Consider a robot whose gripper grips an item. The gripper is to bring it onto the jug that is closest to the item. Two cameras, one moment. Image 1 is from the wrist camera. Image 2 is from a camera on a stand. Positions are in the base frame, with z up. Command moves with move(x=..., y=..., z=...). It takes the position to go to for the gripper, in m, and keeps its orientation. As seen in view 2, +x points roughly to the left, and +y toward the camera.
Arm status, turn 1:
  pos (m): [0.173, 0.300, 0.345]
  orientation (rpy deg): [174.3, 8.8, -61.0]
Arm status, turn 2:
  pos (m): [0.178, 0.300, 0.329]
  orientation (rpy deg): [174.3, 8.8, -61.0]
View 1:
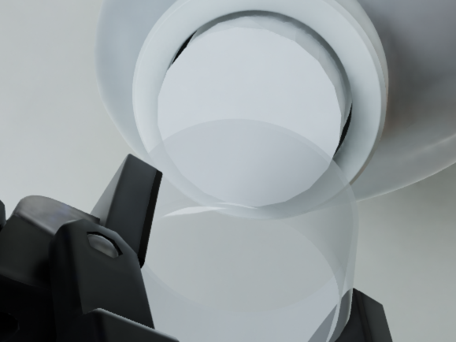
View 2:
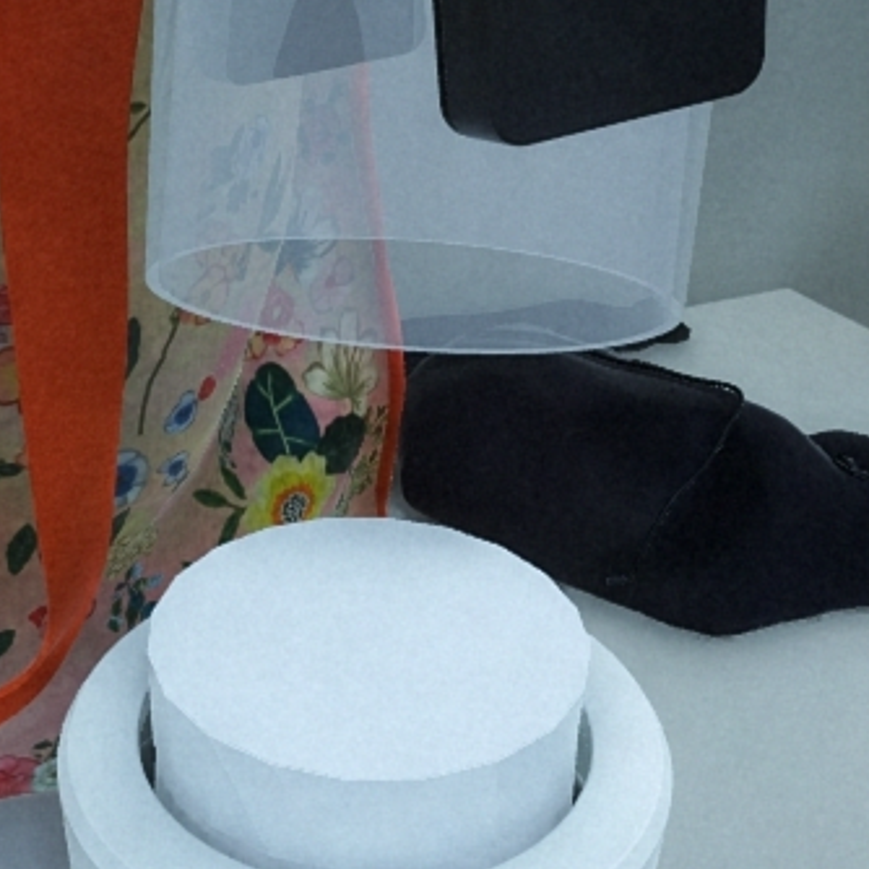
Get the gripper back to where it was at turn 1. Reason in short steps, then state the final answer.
Now at [0.178, 0.300, 0.329]
Move by [-0.005, 0.000, 0.016]
x: 0.178 - 0.005 = 0.173
y: 0.300 + 0.000 = 0.300
z: 0.329 + 0.016 = 0.345
Answer: move(x=0.173, y=0.300, z=0.345)
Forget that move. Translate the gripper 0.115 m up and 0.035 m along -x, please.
move(x=0.143, y=0.300, z=0.444)
